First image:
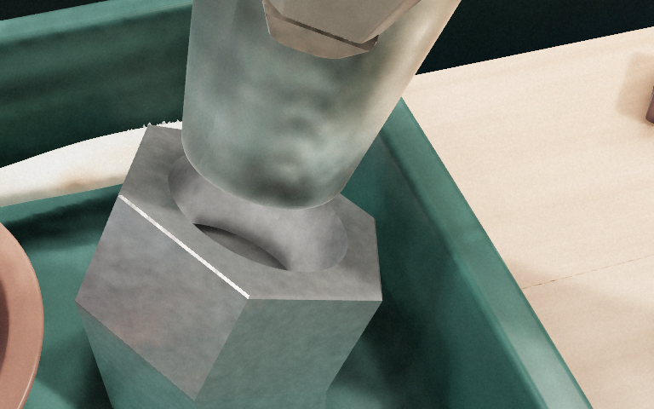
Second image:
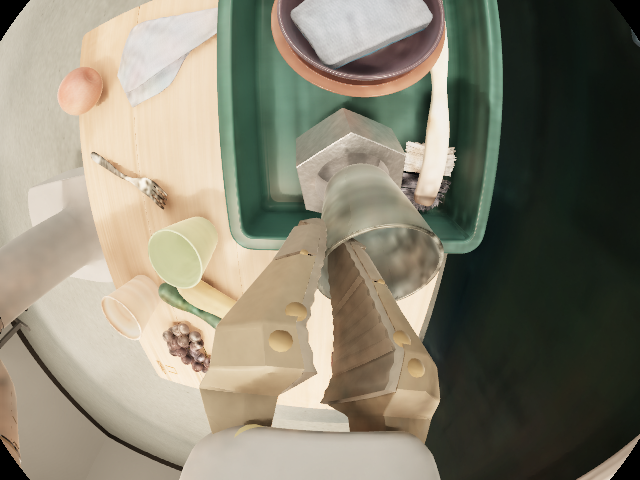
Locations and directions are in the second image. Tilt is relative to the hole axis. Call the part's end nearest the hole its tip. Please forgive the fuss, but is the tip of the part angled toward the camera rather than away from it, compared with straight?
No
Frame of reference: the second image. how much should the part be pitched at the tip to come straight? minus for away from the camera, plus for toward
+8°
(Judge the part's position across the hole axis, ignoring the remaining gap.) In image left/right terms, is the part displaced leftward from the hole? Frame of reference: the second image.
No
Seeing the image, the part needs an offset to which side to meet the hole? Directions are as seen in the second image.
The left
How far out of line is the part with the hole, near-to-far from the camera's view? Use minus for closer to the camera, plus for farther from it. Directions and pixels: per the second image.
-5.8 mm
